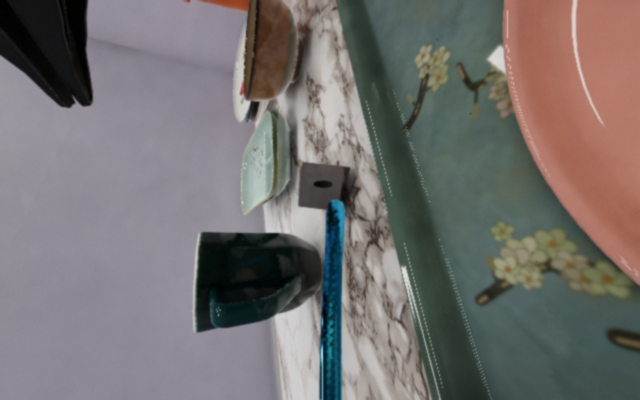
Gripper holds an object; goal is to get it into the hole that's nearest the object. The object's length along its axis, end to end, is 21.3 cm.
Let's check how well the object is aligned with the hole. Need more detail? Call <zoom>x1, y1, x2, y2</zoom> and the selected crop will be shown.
<zoom>290, 150, 390, 250</zoom>
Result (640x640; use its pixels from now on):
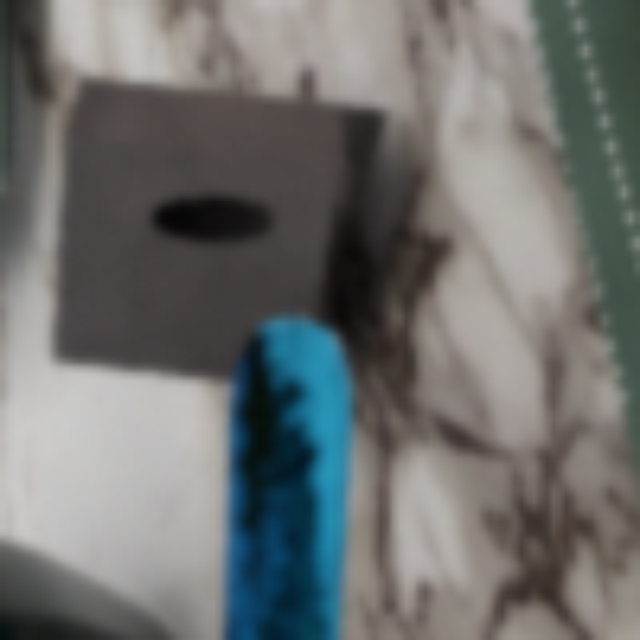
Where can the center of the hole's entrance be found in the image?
x=213, y=219
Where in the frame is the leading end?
x=293, y=322
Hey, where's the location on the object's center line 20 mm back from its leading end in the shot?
x=292, y=460
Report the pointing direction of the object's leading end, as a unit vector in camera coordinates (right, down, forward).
[0.06, -0.65, 0.76]
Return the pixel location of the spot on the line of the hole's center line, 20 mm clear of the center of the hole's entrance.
x=203, y=305
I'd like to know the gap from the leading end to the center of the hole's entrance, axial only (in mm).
24.1 mm
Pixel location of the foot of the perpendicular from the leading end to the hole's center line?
x=201, y=325
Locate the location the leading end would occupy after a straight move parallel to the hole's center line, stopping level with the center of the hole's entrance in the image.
x=294, y=215
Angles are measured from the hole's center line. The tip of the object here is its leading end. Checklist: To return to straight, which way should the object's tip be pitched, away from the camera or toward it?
The tip should be pitched 9° away from the camera.
